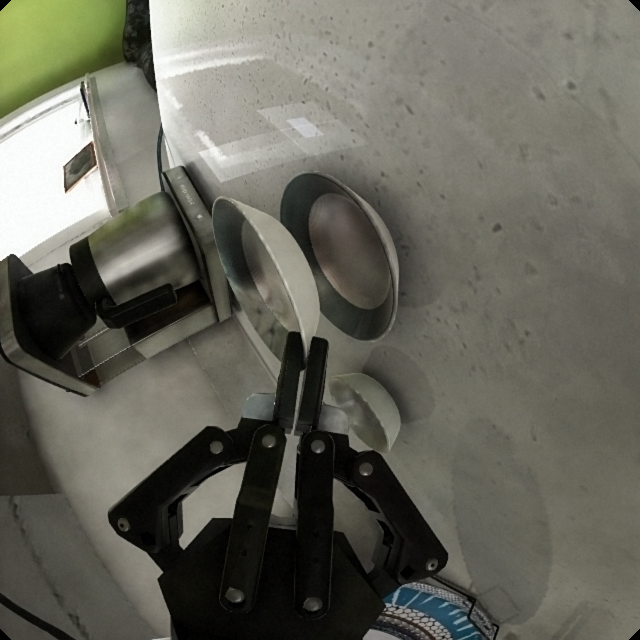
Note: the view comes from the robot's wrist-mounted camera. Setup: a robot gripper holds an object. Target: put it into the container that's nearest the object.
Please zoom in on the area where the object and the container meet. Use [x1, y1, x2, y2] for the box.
[160, 120, 480, 440]
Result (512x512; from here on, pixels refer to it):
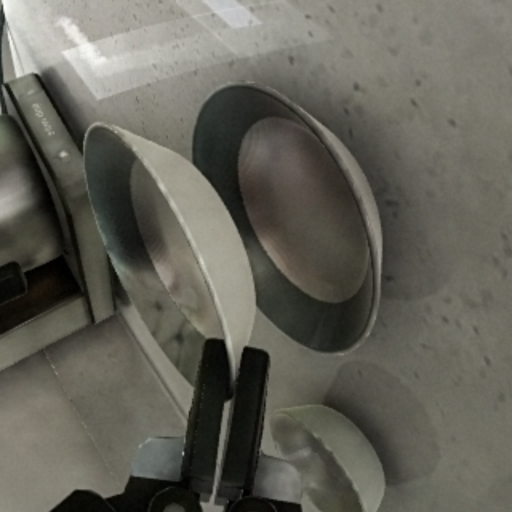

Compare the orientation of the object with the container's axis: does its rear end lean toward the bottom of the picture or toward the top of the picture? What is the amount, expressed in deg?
0°

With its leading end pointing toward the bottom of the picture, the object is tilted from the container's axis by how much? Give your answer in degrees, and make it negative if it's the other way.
0

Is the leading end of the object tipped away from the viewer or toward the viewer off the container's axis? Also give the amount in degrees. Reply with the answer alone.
0°

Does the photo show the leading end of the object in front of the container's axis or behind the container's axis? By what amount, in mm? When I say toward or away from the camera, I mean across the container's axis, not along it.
7.5 mm behind

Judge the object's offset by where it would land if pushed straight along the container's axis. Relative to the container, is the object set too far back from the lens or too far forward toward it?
Too far back from the lens, 7.5 mm.
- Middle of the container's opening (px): [268, 226]
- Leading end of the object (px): [203, 242]
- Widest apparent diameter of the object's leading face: 187 px
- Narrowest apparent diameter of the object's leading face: 69 px
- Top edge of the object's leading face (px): [164, 158]
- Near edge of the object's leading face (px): [240, 223]
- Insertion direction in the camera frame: [0.80, -0.46, 0.38]
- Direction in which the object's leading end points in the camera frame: [0.81, -0.45, 0.38]
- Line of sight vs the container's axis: 61°
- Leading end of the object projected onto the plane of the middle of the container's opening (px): [252, 219]
